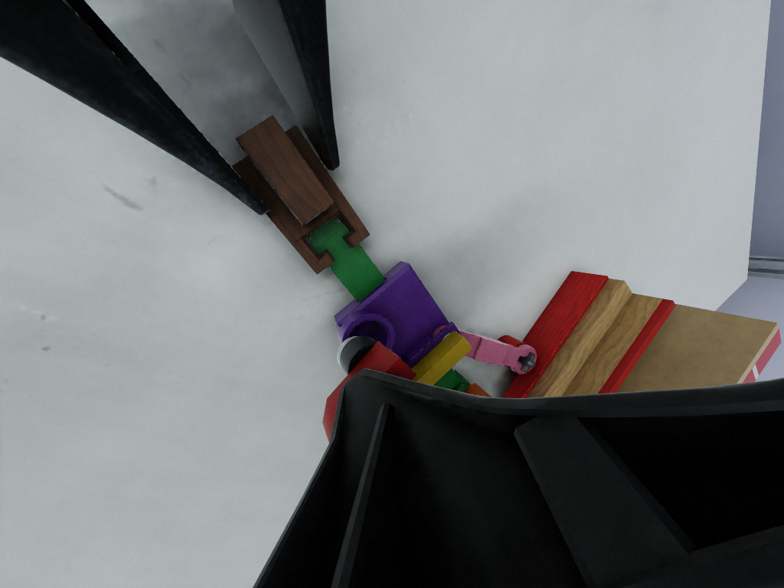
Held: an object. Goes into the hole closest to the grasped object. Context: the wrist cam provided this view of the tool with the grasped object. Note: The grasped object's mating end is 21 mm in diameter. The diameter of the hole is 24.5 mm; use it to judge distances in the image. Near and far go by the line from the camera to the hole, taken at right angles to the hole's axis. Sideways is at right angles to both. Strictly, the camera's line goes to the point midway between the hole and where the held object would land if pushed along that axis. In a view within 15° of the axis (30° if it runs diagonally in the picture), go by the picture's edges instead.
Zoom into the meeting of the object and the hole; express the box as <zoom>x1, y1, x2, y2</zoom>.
<zoom>280, 300, 410, 430</zoom>
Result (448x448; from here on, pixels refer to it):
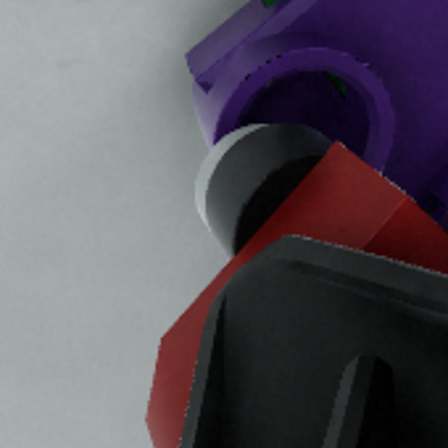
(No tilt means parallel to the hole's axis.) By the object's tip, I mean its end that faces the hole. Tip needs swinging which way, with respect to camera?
Toward the camera.
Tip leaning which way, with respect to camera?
Away from the camera.
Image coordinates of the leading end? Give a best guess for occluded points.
(252, 179)
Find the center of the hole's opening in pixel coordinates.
(308, 138)
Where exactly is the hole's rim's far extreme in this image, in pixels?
(337, 194)
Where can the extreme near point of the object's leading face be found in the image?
(225, 132)
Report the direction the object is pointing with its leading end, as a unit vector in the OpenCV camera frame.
[-0.44, -0.13, 0.89]
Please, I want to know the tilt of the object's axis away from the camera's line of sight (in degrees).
27
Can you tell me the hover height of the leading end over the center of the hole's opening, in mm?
3.6
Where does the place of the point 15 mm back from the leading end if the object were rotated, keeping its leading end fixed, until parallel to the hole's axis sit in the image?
(271, 221)
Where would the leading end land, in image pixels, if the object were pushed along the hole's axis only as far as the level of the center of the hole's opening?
(248, 170)
